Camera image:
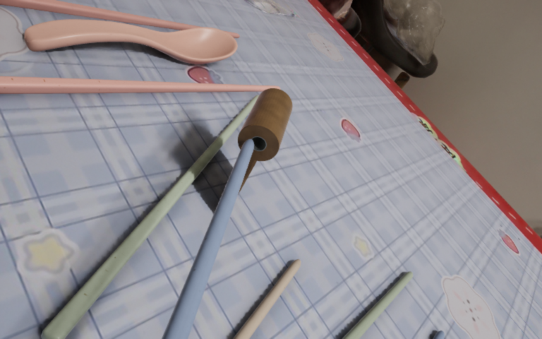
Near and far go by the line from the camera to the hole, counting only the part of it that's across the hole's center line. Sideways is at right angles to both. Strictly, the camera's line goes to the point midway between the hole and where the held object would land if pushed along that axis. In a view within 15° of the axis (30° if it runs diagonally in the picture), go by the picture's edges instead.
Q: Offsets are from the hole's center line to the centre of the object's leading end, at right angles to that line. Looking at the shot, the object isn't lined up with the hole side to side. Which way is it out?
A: Left
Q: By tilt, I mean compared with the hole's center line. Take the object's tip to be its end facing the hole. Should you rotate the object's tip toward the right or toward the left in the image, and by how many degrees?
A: Toward the right, 2.2°
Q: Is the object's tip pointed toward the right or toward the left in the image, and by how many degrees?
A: Toward the left, 2.2°
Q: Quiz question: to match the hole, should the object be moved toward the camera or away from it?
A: Away from it
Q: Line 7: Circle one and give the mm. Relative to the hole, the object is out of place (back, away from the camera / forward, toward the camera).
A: Forward, toward the camera, 2 mm
